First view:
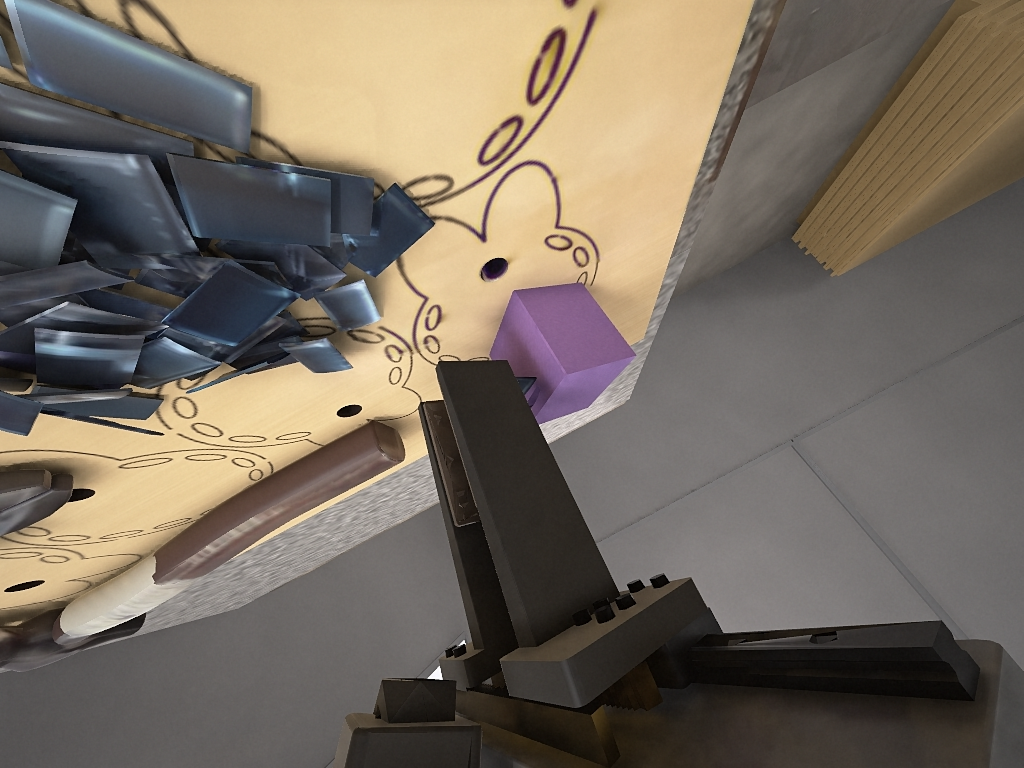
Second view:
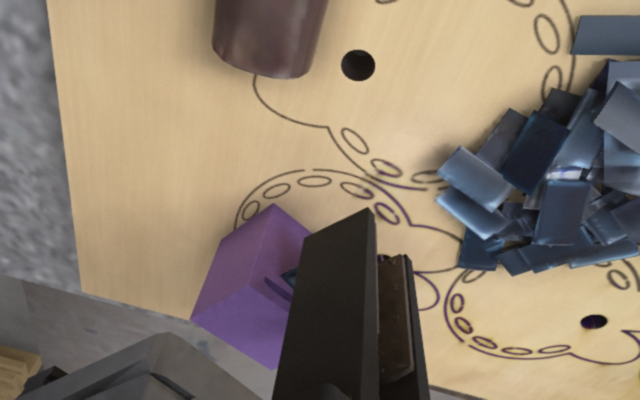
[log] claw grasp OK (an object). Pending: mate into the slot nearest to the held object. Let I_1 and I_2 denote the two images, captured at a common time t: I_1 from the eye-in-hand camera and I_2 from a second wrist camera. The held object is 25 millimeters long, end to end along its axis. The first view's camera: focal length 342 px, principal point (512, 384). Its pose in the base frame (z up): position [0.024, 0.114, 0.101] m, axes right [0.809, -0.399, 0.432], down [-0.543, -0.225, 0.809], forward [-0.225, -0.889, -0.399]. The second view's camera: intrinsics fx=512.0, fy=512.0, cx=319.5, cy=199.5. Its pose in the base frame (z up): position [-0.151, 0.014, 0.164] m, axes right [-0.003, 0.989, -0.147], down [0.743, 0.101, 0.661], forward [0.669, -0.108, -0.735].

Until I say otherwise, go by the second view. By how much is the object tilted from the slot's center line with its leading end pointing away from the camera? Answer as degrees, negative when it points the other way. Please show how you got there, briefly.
If it were straight, the object would be seen about 49° from end-on
It's seen about 62° from end-on
Its back end leans 62 - 49 = 13° further from the camera, so its leading end points nearer to the camera
So: -13
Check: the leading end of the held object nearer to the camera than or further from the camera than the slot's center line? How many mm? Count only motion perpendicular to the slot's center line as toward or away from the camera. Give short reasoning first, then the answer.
The second view: leading end at (293, 288), slot at (282, 293)
The first view: leading end at (528, 389), slot at (532, 400)
Let g be the gap along the axis, d the offset away from the second view's camera, and s the offset downward in the second view
s ≈ 0.5 mm
In the second view it looks 4.4 mm out along the axis: 0.74 g + 0.67 d = 4.4
In the first view it looks -4.9 mm across the axis (down is positive): -0.97 d + 0.25 s = -4.9
Solving: g = 1.3 mm, d = 5.2 mm
So: 5.2 mm further
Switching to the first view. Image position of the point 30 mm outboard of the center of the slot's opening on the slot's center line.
(464, 421)
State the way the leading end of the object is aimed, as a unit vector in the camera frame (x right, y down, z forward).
[0.87, 0.00, 0.49]
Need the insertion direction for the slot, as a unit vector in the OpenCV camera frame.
[0.86, -0.23, 0.47]
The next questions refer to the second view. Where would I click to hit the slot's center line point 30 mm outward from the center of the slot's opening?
(343, 260)
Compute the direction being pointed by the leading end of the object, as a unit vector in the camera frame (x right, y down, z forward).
[-0.80, 0.48, 0.35]
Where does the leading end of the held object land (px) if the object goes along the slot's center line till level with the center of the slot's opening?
(291, 289)
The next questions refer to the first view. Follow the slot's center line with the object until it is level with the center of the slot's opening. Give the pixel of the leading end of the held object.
(530, 388)
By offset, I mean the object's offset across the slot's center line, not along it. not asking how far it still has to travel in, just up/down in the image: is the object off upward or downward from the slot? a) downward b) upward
b
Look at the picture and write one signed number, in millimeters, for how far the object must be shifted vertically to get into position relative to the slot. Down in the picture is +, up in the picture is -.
+4.9 mm
